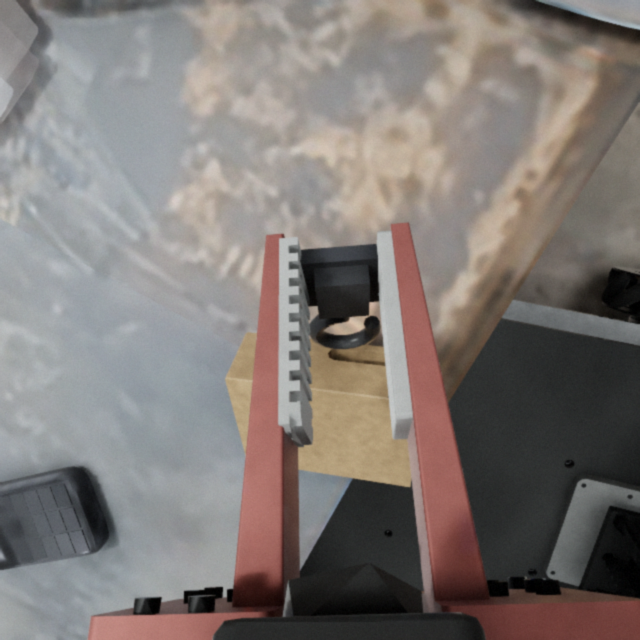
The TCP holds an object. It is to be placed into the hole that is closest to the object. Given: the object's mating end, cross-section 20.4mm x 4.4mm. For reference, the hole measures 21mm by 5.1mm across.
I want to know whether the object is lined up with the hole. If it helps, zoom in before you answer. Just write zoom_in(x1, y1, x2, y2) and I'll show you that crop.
zoom_in(230, 180, 490, 440)
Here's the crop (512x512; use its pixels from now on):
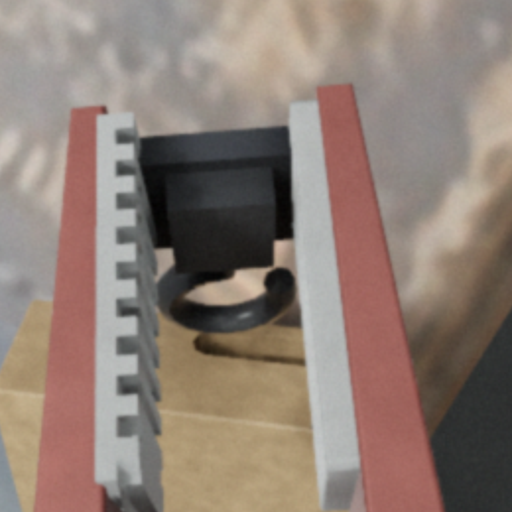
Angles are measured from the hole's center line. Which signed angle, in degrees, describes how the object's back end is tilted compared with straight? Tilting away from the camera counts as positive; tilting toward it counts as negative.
-19°
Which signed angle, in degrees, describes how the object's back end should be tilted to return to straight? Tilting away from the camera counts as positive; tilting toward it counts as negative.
+19°
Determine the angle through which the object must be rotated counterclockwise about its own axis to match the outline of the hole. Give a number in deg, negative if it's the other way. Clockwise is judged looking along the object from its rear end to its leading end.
-13
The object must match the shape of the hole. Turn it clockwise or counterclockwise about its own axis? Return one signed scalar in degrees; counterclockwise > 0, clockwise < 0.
-13
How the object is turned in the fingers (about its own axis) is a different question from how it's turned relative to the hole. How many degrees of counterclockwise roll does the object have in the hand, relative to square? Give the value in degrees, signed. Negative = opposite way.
1
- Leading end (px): x=226, y=326
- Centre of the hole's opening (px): x=260, y=348
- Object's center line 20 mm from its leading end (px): x=223, y=258
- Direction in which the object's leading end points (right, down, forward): [0.07, 0.49, 0.87]
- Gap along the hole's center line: 5.2 mm
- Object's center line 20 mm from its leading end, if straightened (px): x=224, y=221
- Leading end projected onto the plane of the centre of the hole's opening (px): x=227, y=350
